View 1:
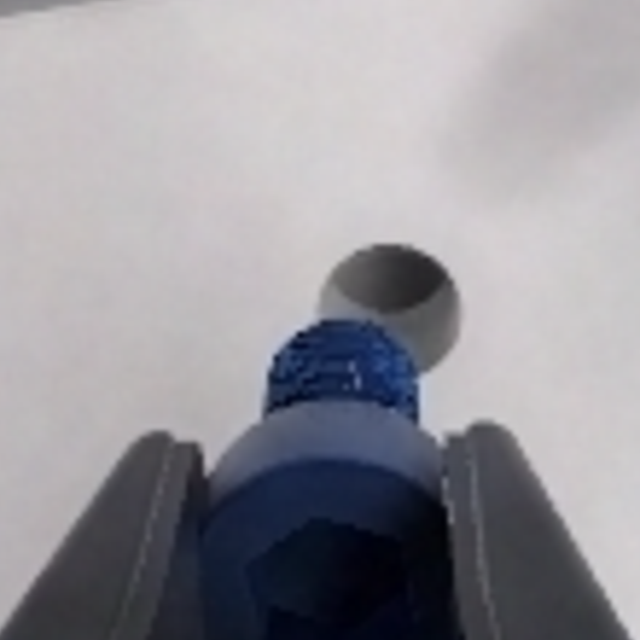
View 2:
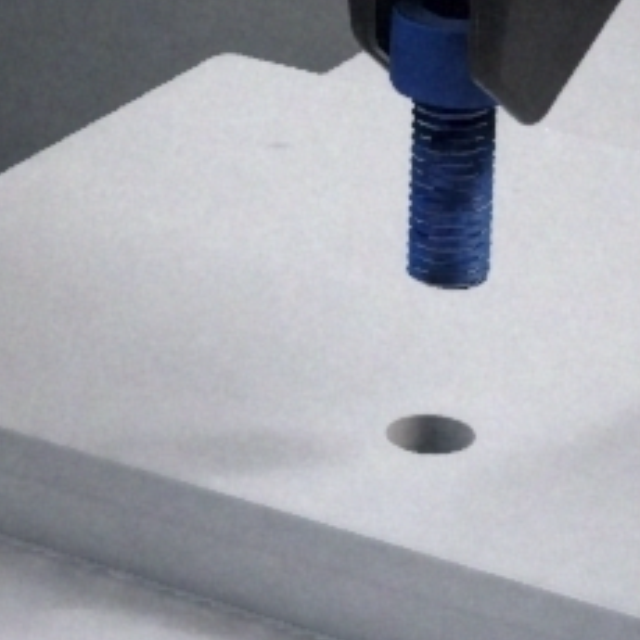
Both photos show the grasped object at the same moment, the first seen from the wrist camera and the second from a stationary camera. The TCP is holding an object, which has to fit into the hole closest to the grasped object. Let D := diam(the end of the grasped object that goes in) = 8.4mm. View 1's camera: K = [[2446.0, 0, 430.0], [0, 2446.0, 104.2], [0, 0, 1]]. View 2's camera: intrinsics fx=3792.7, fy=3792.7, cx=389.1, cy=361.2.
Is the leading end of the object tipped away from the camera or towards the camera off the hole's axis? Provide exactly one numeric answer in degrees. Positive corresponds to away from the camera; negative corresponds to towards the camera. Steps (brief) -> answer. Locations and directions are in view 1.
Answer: If it were straight, the object would be seen about 20° from end-on
It's seen about 19° from end-on
Its rear end leans 20 - 19 = 1° towards the camera, so its leading end points away from the camera
=> 1
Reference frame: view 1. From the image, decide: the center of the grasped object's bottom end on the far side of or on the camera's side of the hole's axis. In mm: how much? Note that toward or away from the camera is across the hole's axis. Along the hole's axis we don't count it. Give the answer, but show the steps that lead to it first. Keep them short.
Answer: View 1: leading end at [341, 386], hole at [389, 313]
View 2: leading end at [448, 273], hole at [430, 433]
Let g be the gap along the axis, d the offset away from view 1's camera, and s the offset to the right in view 1
s ≈ -2.8 mm
In view 1 it looks 3.9 mm out along the axis: 0.32 g + 0.95 d + 0.03 s = 3.9
In view 2 it looks 15.8 mm out along the axis: 0.9 g + 0.35 d + 0.27 s = 15.8
Solving: g = 19.3 mm, d = -2.3 mm
=> 2.3 mm to the camera's side
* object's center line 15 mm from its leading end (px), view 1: [335, 487]
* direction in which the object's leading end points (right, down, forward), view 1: [-0.01, -0.22, 0.98]
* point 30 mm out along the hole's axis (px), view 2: [445, 159]
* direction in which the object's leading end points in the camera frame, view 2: [-0.04, 0.90, 0.44]
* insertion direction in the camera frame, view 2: [-0.04, 0.90, 0.42]
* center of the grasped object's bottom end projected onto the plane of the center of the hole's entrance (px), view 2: [438, 449]
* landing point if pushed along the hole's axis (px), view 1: [345, 280]
